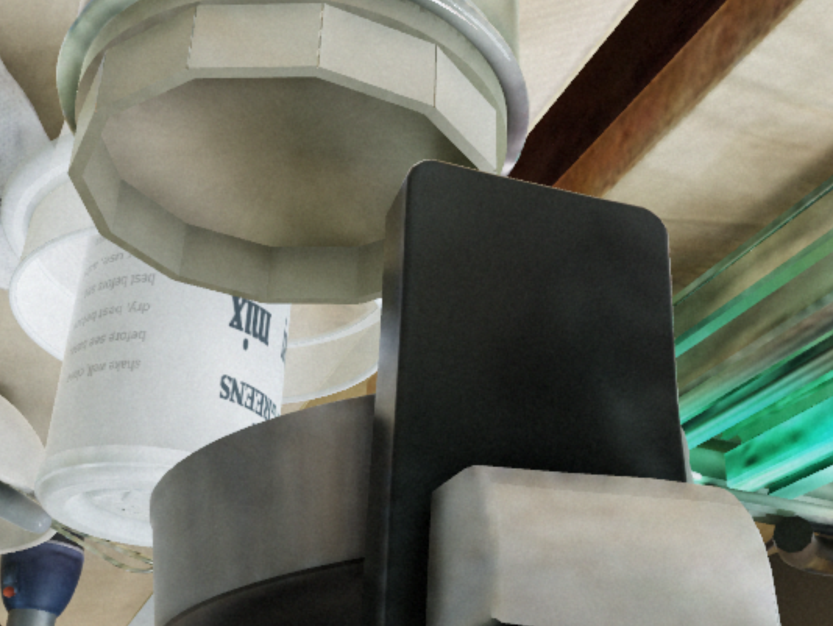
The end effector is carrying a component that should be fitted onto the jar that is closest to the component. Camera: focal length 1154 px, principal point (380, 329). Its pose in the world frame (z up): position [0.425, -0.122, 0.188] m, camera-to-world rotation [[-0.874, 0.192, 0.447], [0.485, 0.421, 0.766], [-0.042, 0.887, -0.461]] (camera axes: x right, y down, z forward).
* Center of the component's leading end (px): (418, 488)
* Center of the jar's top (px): (287, 204)
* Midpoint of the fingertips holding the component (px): (409, 331)
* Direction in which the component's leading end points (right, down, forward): [-0.11, -0.89, 0.43]
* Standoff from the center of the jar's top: 28.6 mm
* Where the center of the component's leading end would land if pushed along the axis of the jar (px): (425, 232)

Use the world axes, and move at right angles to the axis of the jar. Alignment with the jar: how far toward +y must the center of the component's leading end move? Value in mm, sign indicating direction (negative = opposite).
-10.8

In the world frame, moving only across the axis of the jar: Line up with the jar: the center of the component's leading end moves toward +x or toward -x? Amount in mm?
10.5 mm +x

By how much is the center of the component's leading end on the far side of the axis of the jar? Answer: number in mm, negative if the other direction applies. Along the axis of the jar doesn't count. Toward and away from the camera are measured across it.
3.6

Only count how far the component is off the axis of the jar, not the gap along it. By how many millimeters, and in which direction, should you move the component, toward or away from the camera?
3.6 mm toward the camera

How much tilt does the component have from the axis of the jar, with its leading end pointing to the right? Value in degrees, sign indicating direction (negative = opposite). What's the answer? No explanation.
-8.8

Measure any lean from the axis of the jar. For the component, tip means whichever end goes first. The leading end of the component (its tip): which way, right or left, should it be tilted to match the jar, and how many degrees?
Right, 8.8°

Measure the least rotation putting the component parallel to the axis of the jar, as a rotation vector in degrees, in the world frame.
[6, 7, 0]

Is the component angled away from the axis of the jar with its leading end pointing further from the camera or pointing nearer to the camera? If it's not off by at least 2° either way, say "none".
none
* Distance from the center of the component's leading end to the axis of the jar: 15.0 mm
